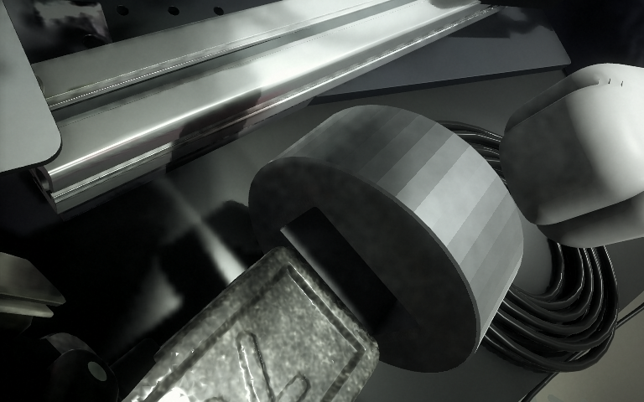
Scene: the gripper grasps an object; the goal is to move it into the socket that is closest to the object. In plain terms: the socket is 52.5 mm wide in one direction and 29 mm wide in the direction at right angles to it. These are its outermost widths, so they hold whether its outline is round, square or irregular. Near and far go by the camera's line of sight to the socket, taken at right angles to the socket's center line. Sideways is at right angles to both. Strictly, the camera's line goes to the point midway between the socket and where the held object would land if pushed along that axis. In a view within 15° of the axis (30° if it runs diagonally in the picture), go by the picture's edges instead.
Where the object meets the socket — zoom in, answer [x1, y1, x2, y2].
[180, 42, 540, 402]
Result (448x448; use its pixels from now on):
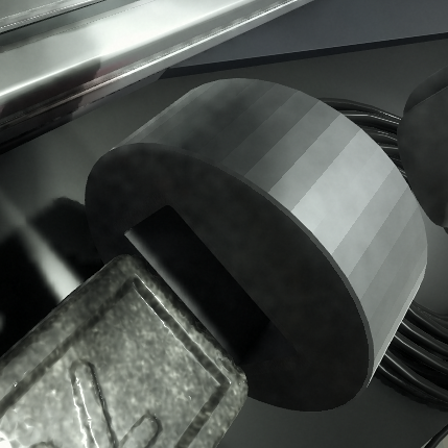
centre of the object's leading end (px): [171, 322]
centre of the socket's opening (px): [206, 290]
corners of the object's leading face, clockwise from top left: [100, 280], [140, 247], [251, 370], [197, 387]
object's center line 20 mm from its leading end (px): [128, 373]
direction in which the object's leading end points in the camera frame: [0.56, -0.51, 0.66]
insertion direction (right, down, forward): [0.61, -0.56, 0.57]
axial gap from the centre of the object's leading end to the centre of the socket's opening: 8.4 mm
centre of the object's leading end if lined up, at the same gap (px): [187, 311]
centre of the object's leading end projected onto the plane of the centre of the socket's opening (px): [188, 303]

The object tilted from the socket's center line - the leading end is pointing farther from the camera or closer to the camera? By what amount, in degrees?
6.6 degrees farther

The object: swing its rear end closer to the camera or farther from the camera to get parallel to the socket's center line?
farther

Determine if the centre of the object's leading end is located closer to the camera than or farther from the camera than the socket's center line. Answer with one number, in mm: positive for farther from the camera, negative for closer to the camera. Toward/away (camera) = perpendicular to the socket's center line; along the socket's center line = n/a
12.3

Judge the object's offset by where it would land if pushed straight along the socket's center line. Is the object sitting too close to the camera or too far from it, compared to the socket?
Too far

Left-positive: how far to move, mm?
-1.3 mm

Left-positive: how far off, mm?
1.3 mm

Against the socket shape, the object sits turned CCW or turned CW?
CCW

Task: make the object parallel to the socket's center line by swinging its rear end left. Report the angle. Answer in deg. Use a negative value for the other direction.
1.0

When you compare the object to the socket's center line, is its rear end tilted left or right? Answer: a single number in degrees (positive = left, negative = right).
-1.0

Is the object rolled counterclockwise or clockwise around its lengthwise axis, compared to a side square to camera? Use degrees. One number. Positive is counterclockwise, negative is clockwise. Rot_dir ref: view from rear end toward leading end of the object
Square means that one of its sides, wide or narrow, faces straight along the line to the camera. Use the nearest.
-11.5
